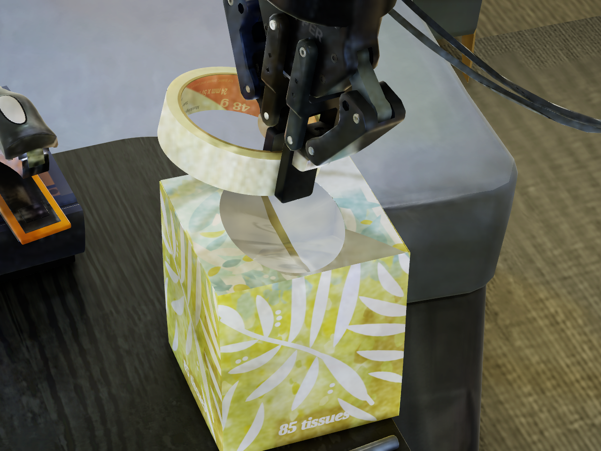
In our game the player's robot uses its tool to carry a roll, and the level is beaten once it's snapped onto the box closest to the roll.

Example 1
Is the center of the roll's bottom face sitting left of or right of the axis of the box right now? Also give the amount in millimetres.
Left, 23.3 mm
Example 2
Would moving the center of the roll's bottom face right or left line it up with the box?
Right
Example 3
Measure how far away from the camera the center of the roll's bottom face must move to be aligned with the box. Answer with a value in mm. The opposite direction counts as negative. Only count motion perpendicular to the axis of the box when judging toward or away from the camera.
-13.2
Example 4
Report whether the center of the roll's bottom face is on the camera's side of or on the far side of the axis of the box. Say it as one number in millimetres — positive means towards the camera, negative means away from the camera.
-13.2
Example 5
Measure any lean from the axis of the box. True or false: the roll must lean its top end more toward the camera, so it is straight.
True
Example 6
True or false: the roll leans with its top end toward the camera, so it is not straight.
False
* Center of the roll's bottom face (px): (239, 147)
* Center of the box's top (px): (281, 214)
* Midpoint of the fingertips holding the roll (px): (285, 187)
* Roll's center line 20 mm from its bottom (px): (247, 118)
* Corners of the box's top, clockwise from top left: (160, 178), (340, 141), (410, 253), (216, 297)
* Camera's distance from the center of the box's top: 99.5 cm
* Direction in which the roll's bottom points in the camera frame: [-0.24, 0.80, 0.55]
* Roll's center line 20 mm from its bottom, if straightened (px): (238, 118)
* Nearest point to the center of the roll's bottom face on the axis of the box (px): (281, 161)
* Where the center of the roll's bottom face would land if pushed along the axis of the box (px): (240, 201)
